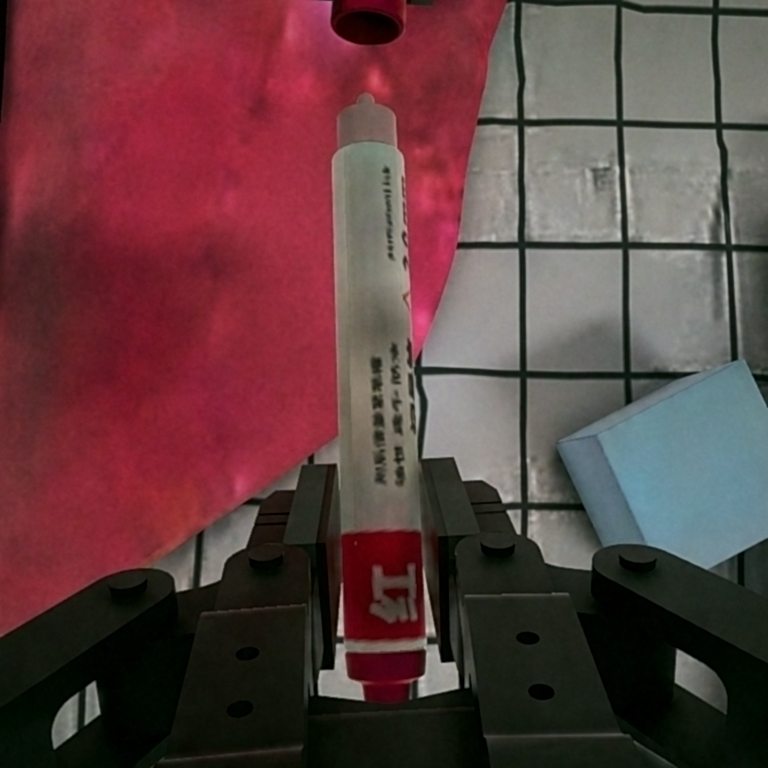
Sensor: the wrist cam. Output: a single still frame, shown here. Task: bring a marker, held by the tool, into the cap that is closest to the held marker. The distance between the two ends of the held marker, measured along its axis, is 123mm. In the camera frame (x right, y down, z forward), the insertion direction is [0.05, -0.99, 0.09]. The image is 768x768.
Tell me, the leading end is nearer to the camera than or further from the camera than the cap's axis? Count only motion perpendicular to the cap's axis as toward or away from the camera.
nearer

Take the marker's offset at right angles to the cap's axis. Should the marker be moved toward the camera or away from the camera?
away from the camera

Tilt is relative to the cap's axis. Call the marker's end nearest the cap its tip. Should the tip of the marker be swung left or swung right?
It should be swung right.

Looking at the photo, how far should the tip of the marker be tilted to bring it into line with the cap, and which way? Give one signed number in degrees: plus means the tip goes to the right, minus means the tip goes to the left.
5°

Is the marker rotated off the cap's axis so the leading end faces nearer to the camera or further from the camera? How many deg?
8° further

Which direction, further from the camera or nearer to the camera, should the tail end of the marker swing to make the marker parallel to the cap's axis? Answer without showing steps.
further
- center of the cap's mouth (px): [367, 28]
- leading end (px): [365, 94]
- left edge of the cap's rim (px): [335, 26]
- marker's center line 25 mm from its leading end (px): [369, 201]
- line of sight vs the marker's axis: 57°
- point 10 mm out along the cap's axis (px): [365, 72]
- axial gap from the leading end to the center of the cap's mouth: 16 mm
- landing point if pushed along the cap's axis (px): [369, 22]
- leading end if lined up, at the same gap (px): [363, 98]
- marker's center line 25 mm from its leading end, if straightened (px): [359, 208]
